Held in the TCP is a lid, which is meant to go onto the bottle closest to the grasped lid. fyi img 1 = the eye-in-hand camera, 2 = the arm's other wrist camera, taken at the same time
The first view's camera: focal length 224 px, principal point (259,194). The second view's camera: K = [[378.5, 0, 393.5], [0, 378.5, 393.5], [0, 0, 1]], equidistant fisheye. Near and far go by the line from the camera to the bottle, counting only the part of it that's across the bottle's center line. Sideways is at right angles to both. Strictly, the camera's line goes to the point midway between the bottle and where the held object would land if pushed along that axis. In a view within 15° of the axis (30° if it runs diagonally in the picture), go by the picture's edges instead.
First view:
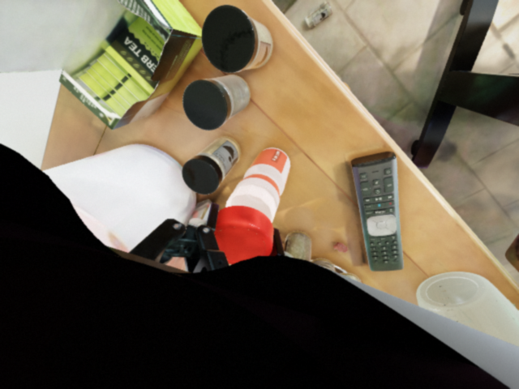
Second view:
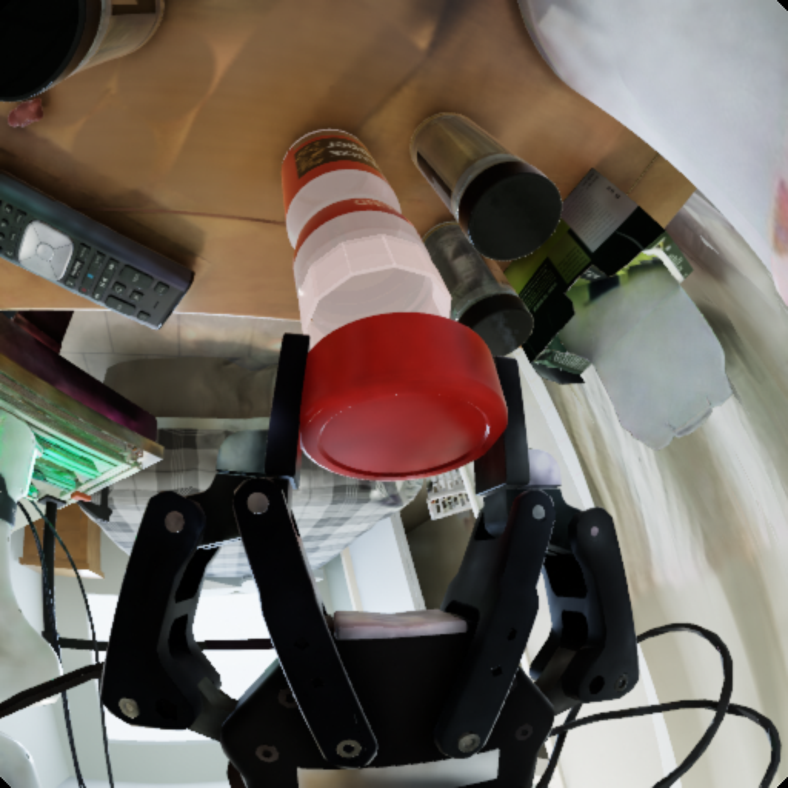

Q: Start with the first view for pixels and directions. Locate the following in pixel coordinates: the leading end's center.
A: (242,229)
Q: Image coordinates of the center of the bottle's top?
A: (248,214)
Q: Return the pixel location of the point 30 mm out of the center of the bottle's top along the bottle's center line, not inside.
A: (239,235)
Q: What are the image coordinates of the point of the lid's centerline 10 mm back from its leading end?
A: (240,237)
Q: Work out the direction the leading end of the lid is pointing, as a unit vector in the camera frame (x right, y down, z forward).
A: [0.08, -0.60, 0.80]
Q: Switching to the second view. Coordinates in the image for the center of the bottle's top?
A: (379,325)
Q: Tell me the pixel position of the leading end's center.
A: (397,382)
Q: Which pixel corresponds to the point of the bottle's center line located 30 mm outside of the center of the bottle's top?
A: (404,405)
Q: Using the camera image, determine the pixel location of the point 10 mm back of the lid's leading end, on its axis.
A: (400,412)
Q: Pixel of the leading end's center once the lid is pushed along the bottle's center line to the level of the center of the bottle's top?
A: (379,326)
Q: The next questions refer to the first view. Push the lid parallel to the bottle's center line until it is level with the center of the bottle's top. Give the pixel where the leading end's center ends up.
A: (248,214)
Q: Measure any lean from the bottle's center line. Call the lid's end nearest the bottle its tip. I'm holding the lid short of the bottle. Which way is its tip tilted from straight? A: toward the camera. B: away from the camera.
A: A
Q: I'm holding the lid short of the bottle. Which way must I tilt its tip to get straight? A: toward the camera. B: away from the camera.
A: B
